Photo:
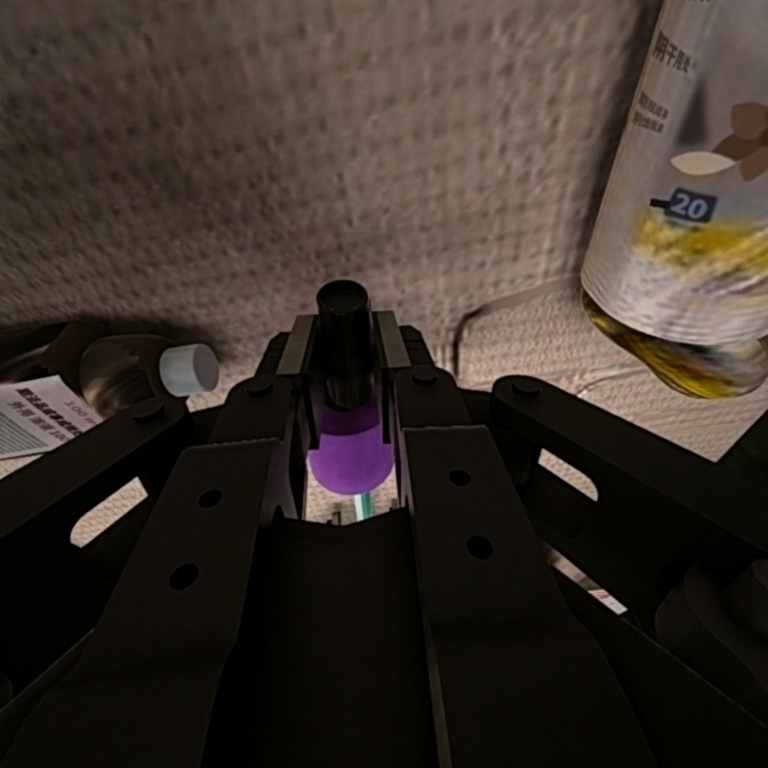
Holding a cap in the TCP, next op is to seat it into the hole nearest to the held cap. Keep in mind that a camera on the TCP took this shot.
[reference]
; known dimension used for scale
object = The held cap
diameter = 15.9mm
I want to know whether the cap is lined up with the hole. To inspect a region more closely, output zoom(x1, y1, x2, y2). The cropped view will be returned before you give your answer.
zoom(250, 240, 460, 450)
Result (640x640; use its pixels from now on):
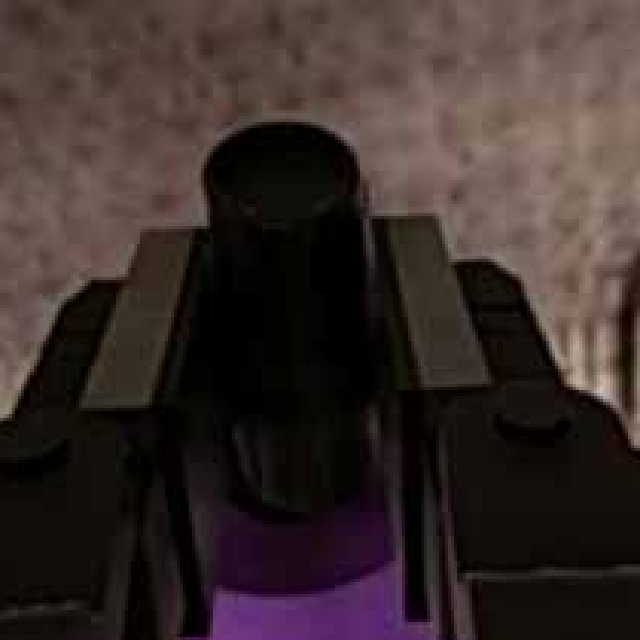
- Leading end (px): (310, 458)
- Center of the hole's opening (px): (289, 469)
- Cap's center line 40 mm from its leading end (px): (283, 202)
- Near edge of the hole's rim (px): (295, 523)
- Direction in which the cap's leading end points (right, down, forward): [-0.02, 0.58, 0.82]
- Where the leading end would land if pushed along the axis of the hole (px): (310, 466)
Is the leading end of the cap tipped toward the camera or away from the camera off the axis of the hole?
Away
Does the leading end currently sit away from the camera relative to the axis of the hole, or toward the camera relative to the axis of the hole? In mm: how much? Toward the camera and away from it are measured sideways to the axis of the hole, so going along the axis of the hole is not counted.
Away, 0.2 mm
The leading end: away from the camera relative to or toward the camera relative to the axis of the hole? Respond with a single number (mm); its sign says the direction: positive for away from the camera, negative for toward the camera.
0.2
